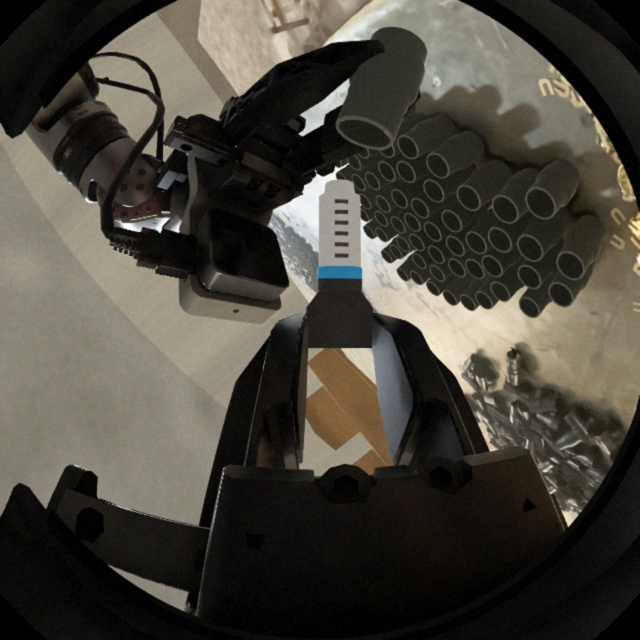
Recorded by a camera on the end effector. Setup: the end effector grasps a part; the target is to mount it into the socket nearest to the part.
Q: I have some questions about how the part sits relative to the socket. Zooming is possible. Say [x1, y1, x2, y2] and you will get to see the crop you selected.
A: [150, 60, 460, 370]
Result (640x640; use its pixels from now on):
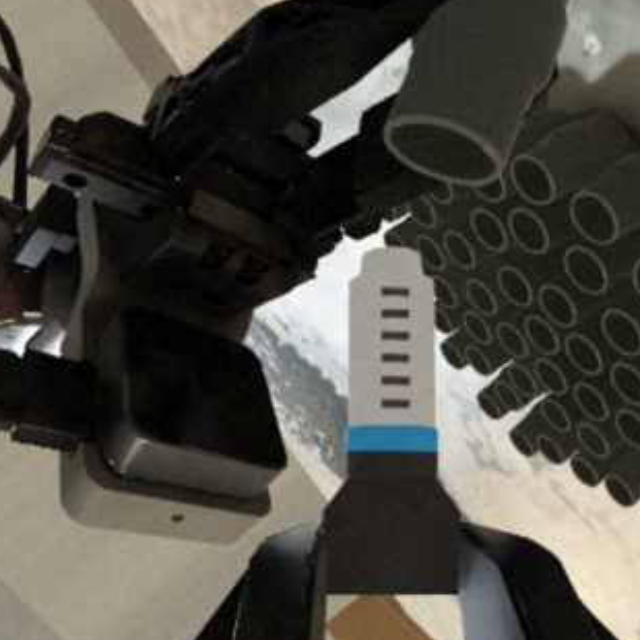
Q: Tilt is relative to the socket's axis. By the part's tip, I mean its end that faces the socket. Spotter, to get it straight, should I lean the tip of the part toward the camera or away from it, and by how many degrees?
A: Toward the camera, 2°
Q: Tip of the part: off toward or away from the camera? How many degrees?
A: Away, 2°
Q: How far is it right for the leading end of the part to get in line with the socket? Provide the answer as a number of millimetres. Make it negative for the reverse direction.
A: +1.8
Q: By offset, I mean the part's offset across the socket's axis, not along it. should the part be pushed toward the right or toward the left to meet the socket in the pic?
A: toward the right
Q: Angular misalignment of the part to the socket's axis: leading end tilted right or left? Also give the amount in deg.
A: left, 19°
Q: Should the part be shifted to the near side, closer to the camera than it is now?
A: Yes
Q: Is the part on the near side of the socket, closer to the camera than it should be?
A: No
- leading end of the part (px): (391, 256)
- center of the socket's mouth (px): (441, 154)
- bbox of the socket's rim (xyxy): [388, 123, 495, 183]
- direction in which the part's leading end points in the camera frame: [0.00, -0.99, -0.13]
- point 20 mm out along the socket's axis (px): (403, 255)
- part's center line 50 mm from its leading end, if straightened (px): (294, 528)
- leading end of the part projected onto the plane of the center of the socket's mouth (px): (423, 170)
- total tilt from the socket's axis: 19°
